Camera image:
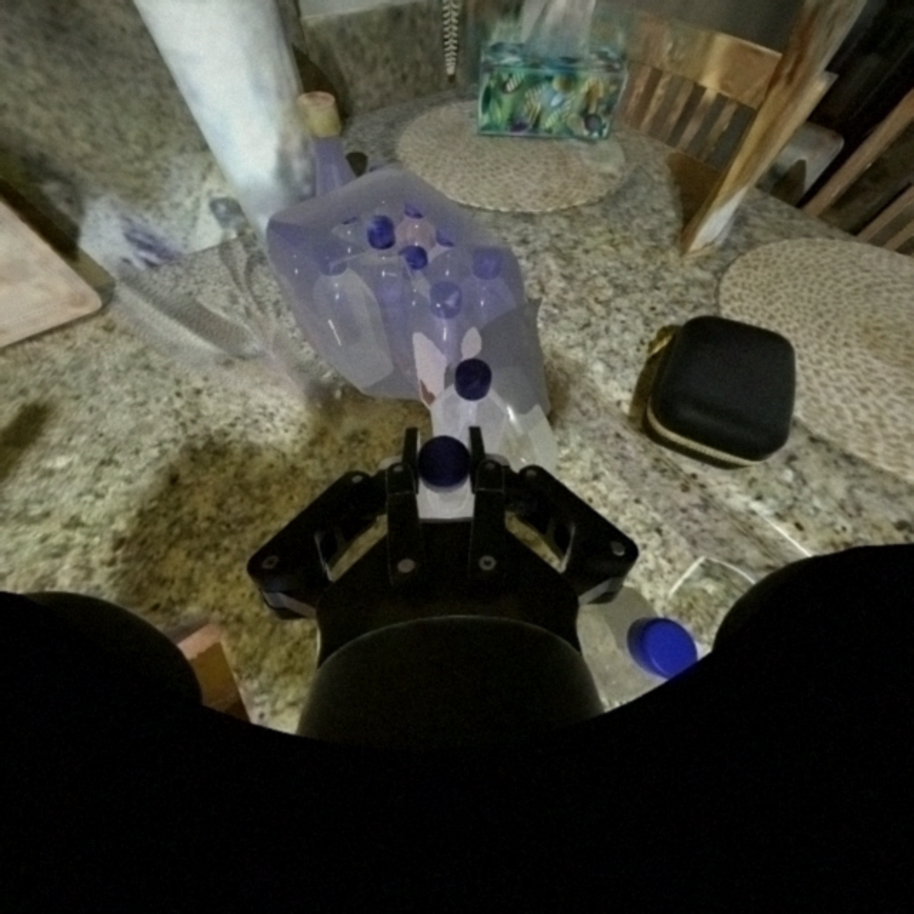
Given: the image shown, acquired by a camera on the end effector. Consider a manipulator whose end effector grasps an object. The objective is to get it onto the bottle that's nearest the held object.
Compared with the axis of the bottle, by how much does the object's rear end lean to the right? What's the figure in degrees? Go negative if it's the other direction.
0
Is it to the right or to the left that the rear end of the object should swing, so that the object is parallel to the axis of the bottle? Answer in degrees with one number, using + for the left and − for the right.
0
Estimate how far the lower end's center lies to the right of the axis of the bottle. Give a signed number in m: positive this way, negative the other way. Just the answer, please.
-0.0021
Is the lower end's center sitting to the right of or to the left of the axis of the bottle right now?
left
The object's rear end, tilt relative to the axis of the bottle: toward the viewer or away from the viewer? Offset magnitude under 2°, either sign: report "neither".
toward
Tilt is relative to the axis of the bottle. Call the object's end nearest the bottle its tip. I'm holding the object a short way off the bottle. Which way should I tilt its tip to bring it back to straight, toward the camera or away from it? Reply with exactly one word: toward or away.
toward
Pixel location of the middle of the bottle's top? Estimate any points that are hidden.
(448, 483)
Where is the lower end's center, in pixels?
(444, 469)
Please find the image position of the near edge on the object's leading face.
(445, 494)
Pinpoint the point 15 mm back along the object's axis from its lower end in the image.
(443, 461)
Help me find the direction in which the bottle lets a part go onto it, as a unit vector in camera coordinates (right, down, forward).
[-0.02, 0.43, 0.90]
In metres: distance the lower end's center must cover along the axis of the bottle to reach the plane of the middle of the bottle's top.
Hard to tell from this far: probably 0.0110 to 0.0340 m. A closer look would help.
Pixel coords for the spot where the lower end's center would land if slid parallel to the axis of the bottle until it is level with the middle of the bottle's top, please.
(444, 484)
